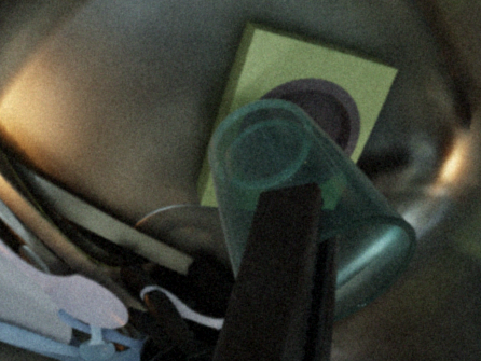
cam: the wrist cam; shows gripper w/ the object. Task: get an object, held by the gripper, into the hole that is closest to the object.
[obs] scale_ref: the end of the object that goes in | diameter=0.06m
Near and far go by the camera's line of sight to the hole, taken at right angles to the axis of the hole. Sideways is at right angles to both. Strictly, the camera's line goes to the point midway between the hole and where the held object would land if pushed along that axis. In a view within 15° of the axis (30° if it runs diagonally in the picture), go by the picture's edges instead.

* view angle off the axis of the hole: 37°
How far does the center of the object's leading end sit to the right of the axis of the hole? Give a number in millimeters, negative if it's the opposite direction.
-20.0
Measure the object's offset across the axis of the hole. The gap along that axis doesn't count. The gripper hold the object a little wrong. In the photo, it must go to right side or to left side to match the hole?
Right side
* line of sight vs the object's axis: 42°
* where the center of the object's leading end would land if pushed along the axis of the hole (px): x=258, y=138
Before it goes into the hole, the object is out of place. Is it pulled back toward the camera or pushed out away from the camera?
Pulled back
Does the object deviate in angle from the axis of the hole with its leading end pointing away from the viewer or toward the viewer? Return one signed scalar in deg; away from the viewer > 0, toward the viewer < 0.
-8
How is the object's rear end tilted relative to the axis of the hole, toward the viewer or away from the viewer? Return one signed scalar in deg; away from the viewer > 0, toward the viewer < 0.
+8
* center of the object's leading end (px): x=261, y=144
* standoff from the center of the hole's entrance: 5.9 mm
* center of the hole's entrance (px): x=301, y=140
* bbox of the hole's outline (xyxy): [248, 89, 350, 184]
